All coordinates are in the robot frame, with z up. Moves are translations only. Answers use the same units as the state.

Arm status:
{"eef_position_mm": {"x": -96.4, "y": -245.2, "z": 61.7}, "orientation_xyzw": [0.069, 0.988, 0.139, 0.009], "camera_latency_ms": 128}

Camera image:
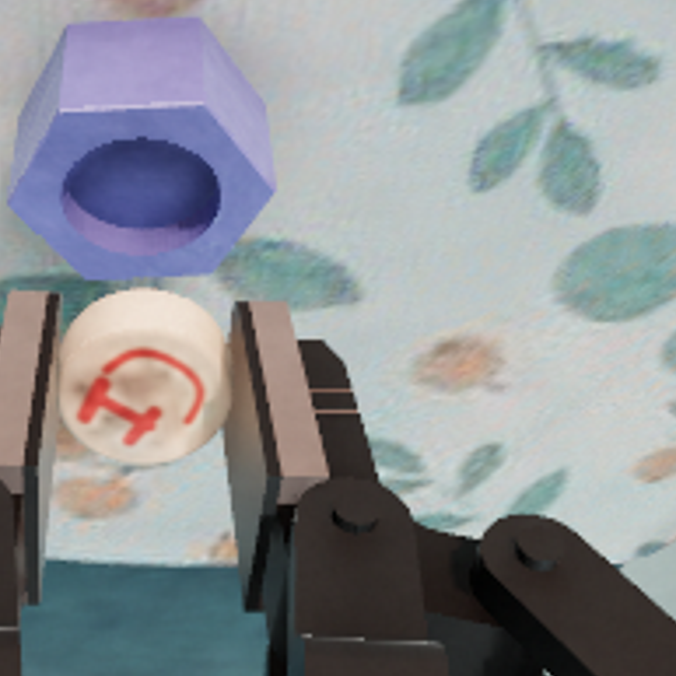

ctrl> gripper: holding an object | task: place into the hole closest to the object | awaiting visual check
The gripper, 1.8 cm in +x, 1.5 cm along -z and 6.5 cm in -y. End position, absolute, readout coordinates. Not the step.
{"x": -78.4, "y": -310.2, "z": 46.7}
